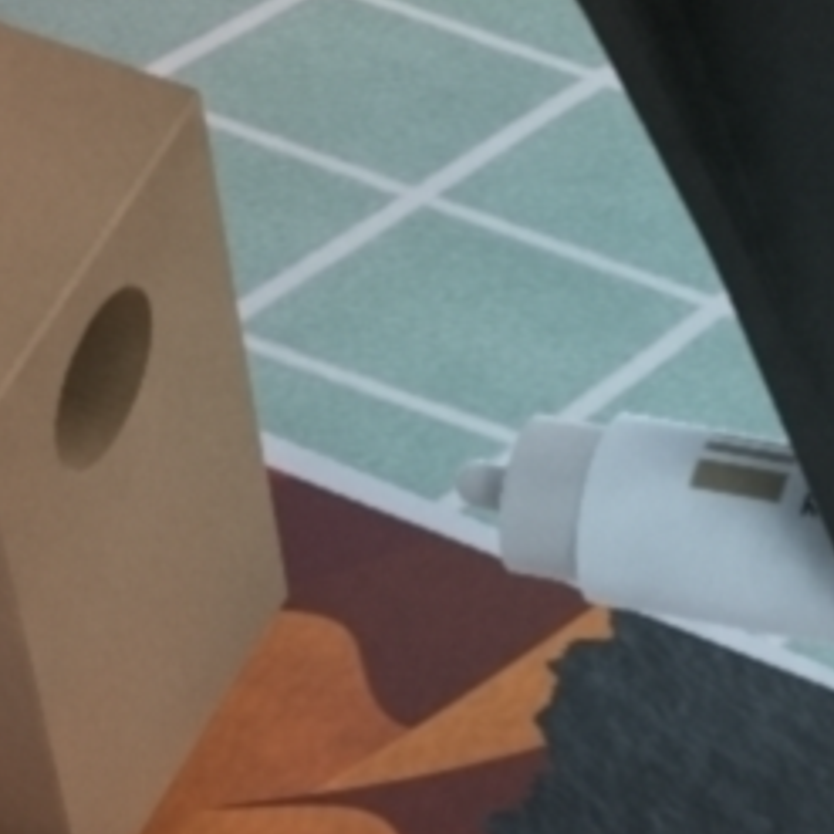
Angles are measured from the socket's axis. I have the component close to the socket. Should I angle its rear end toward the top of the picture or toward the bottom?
Bottom
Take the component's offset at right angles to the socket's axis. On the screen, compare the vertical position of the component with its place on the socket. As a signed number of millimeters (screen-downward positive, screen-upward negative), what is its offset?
-2.0 mm
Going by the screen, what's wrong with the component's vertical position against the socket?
It's high
